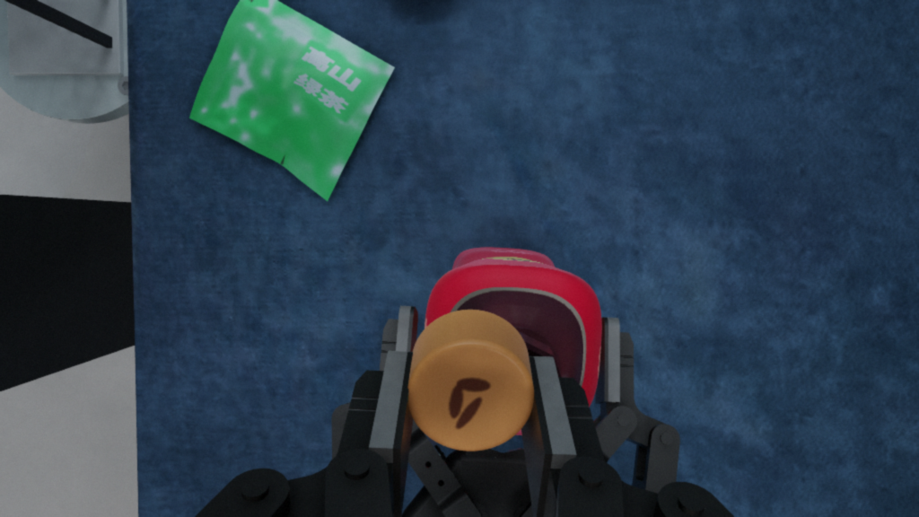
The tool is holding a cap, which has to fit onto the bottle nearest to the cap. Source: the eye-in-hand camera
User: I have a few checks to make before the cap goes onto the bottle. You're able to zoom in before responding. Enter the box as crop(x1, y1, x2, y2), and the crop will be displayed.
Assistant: crop(280, 240, 550, 510)
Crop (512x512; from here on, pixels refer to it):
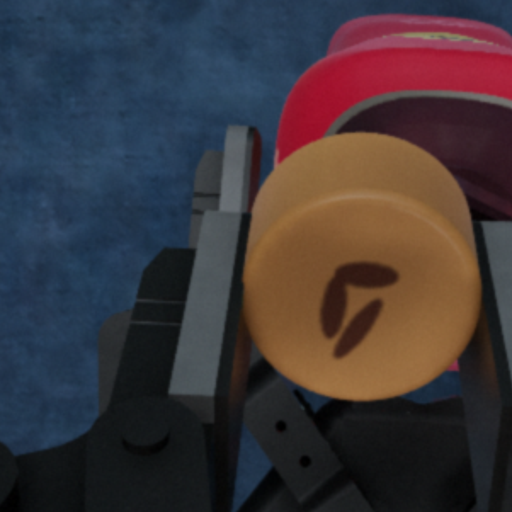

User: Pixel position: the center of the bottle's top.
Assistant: [453, 276]

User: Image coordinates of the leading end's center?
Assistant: [360, 233]

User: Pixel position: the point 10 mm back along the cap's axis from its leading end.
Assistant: [361, 270]

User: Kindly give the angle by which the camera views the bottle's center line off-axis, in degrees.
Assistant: 14

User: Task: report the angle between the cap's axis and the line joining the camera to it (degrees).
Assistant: 28

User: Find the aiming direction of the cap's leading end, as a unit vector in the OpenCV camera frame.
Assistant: [0.01, -0.32, 0.95]

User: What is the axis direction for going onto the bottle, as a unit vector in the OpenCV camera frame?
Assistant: [0.04, -0.05, 1.00]

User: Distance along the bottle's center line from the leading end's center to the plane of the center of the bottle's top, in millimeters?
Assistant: Hard to tell when looking along the axis: about 0 to 19 mm. A side view would settle it.

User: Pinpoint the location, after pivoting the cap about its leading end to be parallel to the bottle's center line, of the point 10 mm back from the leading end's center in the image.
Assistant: [358, 250]

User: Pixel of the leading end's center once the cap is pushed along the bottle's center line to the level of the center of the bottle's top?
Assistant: [362, 217]

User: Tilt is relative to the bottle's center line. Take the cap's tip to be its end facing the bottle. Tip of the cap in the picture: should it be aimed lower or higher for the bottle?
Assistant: lower

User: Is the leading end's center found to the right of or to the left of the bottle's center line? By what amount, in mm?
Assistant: 13.3 mm left

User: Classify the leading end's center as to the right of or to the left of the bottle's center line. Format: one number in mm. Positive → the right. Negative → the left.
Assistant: -13.3

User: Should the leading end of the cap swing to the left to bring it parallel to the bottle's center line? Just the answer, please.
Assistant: No

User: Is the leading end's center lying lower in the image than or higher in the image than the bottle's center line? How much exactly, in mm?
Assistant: 8.6 mm higher

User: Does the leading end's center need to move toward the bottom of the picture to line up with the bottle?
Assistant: Yes
